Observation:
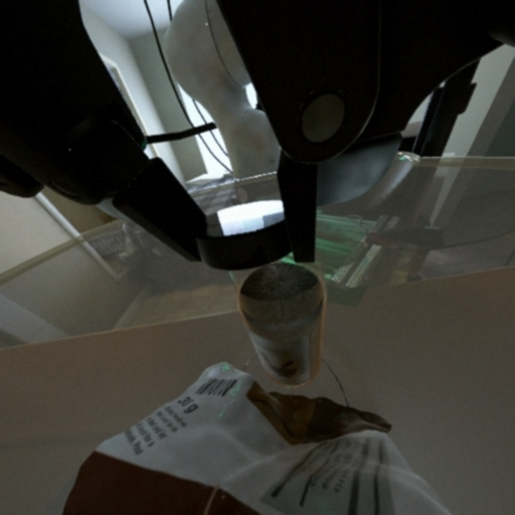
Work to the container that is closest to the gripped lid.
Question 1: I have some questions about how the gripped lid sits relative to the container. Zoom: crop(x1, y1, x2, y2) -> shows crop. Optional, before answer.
crop(150, 170, 350, 370)
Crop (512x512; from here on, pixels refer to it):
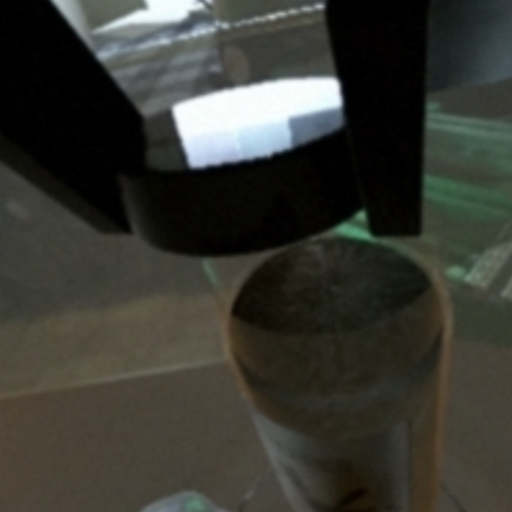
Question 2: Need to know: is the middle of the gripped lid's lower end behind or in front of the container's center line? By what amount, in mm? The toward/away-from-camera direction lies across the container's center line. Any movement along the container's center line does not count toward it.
Behind, 10 mm
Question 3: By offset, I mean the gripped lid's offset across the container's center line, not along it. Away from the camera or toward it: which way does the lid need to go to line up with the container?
toward
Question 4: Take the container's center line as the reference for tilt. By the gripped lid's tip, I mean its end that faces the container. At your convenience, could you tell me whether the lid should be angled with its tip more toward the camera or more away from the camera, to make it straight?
Away
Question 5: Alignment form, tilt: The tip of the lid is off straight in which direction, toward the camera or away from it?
The tip is off straight by 5° toward the camera.
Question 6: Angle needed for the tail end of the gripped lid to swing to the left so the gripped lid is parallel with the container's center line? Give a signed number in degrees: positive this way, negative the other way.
+1
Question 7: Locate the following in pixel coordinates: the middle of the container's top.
(328, 297)
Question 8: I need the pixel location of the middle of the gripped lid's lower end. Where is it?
(256, 183)
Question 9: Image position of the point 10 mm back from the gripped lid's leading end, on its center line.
(244, 129)
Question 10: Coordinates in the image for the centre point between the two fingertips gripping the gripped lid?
(258, 185)
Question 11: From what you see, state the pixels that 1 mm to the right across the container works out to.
5.3
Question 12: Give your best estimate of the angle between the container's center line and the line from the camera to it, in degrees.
44 deg
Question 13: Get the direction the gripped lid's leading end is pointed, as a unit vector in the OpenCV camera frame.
[0.18, 0.85, 0.50]
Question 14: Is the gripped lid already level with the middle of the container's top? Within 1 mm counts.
No
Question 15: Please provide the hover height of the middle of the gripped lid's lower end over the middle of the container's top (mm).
22 mm
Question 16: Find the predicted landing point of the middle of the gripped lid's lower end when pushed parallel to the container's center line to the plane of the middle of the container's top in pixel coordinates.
(279, 272)
